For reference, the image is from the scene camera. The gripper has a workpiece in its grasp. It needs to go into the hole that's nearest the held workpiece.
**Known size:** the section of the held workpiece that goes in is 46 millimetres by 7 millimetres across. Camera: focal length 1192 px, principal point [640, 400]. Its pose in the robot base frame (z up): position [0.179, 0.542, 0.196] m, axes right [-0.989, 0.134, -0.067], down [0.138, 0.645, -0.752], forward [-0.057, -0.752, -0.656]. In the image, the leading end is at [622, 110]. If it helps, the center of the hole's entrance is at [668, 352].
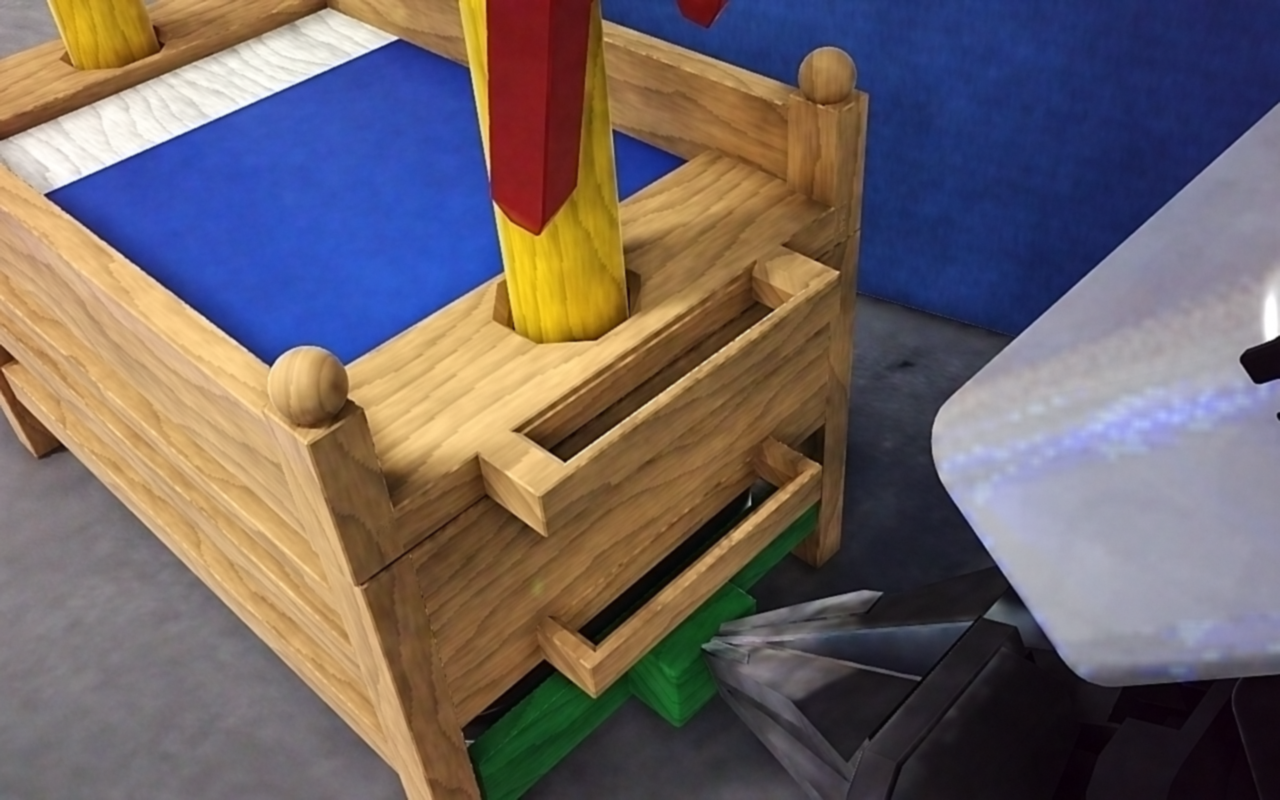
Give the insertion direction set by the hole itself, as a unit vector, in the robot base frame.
[0.00, 0.00, -1.00]
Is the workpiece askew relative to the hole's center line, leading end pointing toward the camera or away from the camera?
away
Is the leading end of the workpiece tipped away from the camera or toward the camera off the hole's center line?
away
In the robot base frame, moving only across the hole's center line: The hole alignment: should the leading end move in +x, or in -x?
-x
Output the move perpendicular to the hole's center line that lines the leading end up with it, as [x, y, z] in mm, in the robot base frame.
[-3.6, -0.8, 0.0]
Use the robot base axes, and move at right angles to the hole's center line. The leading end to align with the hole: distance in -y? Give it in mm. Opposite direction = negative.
1
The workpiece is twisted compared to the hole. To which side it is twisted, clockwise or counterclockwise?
Counterclockwise
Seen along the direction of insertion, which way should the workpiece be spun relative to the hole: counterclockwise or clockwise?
It should be spun clockwise.
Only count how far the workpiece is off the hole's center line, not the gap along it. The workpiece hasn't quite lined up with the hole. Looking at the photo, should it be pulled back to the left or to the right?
It should be pulled back to the right.
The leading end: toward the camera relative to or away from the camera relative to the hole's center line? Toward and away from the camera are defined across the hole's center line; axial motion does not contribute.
toward
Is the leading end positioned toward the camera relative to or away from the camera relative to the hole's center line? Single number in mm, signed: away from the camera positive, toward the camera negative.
-1
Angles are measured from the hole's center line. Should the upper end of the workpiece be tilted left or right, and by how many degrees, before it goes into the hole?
Left, 8 degrees
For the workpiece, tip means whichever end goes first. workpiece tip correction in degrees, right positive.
8
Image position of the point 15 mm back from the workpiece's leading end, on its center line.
[634, 15]
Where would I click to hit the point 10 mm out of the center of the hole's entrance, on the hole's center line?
[664, 295]
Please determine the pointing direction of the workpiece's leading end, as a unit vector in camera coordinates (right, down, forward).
[-0.10, 0.48, 0.87]
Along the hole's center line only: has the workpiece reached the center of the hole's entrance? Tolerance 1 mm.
no
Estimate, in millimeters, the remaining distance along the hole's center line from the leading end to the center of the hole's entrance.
38 mm
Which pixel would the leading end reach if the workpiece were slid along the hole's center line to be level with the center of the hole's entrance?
[643, 359]
